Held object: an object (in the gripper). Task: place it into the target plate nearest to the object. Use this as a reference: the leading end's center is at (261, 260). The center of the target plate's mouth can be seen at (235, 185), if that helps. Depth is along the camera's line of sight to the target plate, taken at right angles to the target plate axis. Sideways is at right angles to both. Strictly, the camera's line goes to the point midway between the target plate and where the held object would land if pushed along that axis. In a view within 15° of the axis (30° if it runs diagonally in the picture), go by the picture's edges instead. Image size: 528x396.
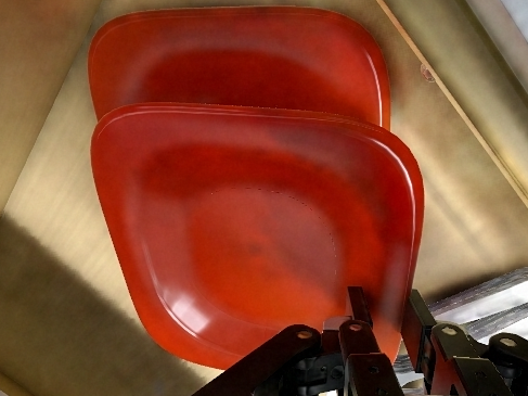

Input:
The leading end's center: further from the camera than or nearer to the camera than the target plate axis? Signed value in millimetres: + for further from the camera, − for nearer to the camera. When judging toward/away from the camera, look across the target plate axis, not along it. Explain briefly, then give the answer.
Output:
Leading end at (261, 260), target plate at (235, 185)
Gap along the axis ≈ 21.9 mm
Pushed straight in, it lands at (275, 241)
Its miss has a component of 11.4 px further from the camera
Scale that way ≈ 1.52 px/mm
Offset = 11.4 / 1.52 = 7.5 mm
Answer: 7.5

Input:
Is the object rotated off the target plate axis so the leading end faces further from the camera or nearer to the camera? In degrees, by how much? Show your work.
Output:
Leading end at (261, 260)
10 mm back along its center line: (254, 270)
If it were straight, that would be at (254, 270)
The difference has a component of 0.1 px further from the camera
At about 1.6 px/mm, that's 0.1 / 1.6 = 0.1 mm
Its rear end leans asin(0.1 / 10) = 1° that way, so its leading end points nearer to the camera
Answer: Nearer, 1°

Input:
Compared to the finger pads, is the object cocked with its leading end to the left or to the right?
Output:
Right

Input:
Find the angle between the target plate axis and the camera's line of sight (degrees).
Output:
32°
